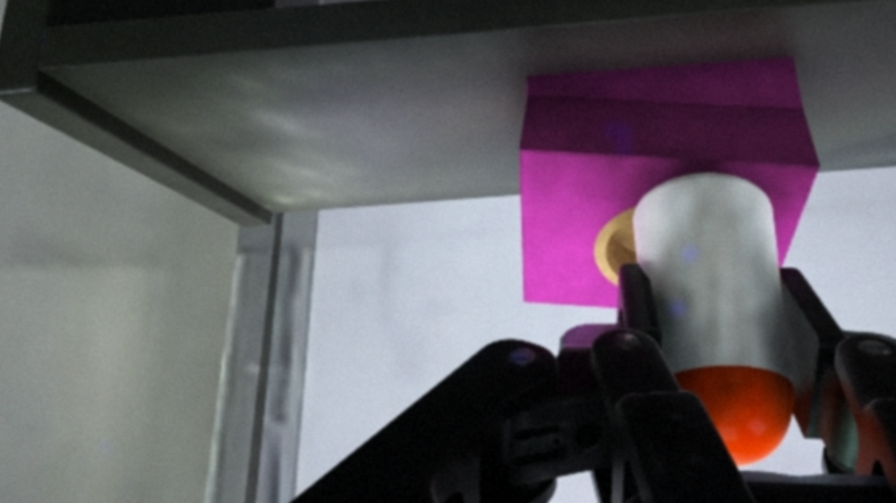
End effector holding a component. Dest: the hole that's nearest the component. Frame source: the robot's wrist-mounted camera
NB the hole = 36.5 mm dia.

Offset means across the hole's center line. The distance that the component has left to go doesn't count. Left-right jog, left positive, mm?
9 mm

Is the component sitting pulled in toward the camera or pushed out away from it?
Pulled in toward the camera, 24 mm.

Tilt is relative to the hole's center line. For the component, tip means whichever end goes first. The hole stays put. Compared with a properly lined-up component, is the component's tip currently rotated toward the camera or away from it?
The tip is rotated 9° toward the camera.

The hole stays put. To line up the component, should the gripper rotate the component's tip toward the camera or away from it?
Rotate the tip 9° away from the camera.
